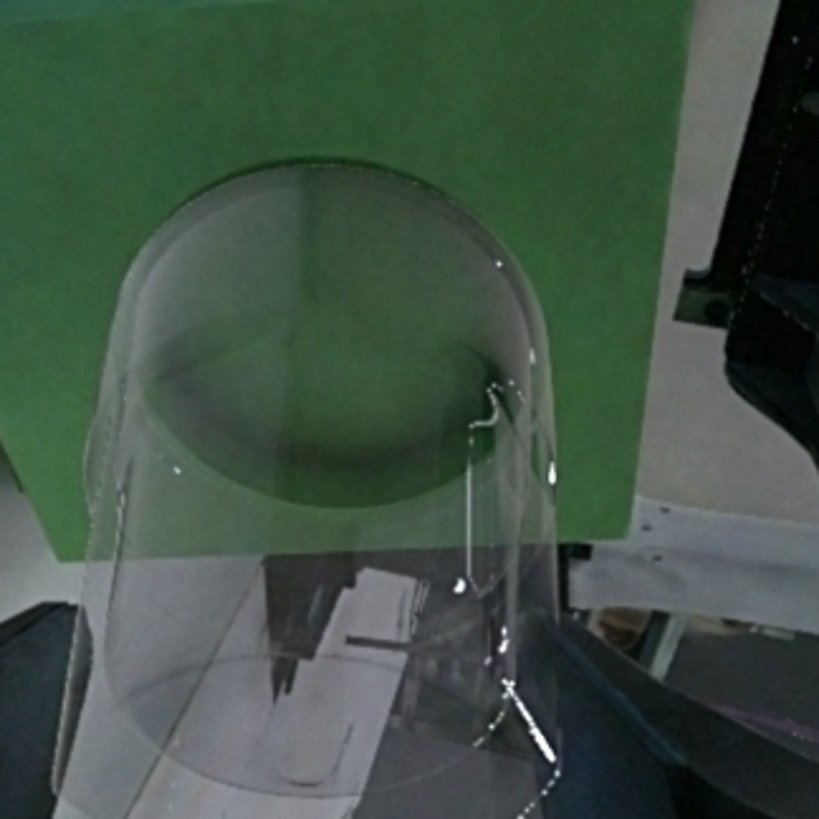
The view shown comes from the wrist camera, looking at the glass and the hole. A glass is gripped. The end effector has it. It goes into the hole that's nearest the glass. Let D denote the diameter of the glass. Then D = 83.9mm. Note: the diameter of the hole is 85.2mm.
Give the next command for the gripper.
Swing the glass's back end 2° to the left, pivoting on its leading end. Move the glass 0.6 mm to the left and 5.5 mm further from the camera. Then push it straight in.

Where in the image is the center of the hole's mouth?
[331, 358]

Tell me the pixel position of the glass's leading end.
[332, 373]

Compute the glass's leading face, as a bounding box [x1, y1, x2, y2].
[114, 161, 545, 526]

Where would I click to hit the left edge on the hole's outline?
[126, 327]

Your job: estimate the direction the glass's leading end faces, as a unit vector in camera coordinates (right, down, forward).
[-0.01, -0.71, 0.71]

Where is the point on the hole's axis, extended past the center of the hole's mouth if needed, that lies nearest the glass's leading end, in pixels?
[326, 395]

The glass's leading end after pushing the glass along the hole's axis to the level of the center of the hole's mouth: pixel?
[337, 336]
